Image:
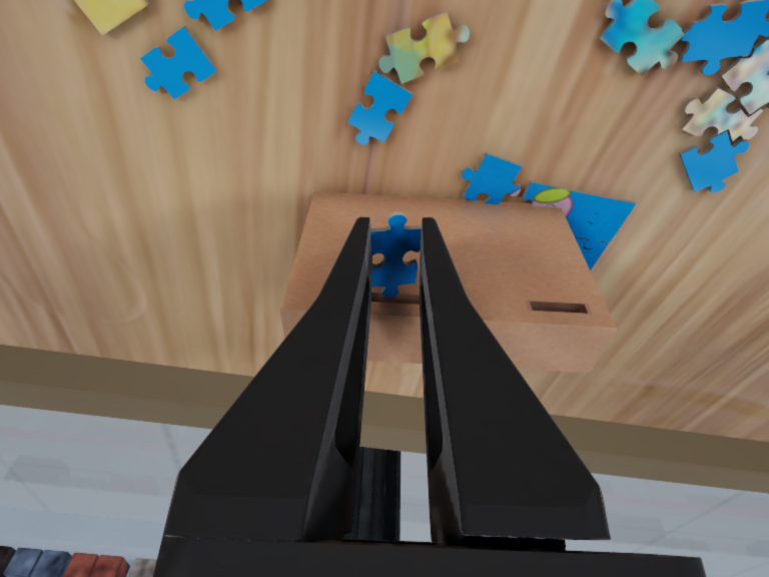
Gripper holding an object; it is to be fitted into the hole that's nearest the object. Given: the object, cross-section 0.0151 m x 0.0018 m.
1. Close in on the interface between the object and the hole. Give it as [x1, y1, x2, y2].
[340, 200, 470, 330]
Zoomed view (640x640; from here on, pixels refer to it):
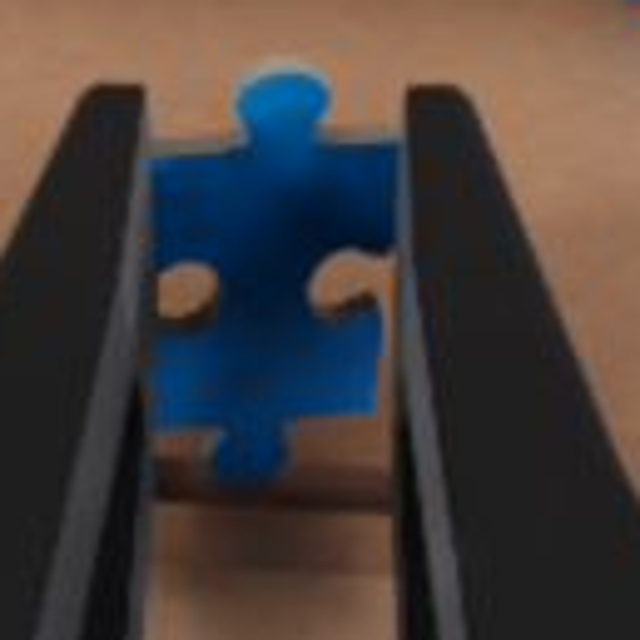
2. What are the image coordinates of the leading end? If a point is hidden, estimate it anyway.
(244, 472)
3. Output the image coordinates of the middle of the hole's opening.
(285, 485)
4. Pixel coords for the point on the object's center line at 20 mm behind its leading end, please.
(268, 214)
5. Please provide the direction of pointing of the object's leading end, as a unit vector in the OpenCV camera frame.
[-0.06, 0.74, 0.67]
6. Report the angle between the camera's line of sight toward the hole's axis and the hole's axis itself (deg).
45
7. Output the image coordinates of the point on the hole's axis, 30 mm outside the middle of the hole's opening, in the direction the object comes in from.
(321, 91)
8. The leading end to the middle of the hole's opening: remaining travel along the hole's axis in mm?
1 mm
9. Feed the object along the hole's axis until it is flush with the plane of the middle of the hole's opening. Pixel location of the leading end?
(243, 484)
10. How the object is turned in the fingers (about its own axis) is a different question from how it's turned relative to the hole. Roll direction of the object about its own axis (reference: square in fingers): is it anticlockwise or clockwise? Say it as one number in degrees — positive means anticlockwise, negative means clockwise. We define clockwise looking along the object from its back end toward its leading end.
14
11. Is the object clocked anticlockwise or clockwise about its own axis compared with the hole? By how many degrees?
13 degrees anticlockwise
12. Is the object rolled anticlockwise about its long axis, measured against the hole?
Yes
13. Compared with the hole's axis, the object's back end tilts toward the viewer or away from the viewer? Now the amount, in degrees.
2 degrees away
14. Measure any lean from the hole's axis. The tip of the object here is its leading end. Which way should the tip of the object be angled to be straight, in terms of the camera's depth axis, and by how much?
Away from the camera, 2°
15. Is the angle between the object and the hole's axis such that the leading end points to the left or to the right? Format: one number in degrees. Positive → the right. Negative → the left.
-1
